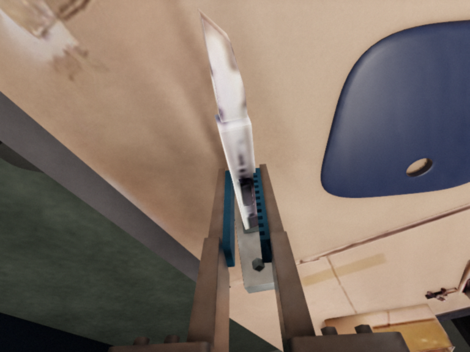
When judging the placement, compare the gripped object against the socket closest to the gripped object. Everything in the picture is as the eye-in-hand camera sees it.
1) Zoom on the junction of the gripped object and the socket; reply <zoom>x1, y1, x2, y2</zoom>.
<zoom>210, 160, 310, 260</zoom>
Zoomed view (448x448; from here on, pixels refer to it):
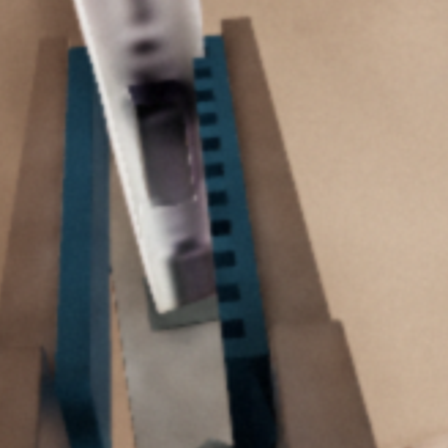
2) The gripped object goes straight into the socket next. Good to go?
No. Turn the gripped object 9 degrees clockwise, as seen from its back end. Then guide it straight in.
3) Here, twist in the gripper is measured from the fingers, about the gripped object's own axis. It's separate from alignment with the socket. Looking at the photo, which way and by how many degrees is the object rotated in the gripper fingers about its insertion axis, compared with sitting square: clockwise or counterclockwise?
counterclockwise, 13°
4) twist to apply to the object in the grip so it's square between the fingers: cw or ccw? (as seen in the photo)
cw
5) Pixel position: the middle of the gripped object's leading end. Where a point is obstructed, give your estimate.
[186, 283]
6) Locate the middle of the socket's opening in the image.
[185, 297]
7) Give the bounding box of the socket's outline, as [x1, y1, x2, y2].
[141, 263, 230, 332]
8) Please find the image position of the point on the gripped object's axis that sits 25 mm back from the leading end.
[178, 233]
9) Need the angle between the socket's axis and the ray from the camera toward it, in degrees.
19 degrees
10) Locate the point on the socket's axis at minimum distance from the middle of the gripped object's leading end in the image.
[183, 285]
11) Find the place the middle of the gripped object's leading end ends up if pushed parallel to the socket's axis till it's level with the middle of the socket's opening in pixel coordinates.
[188, 295]
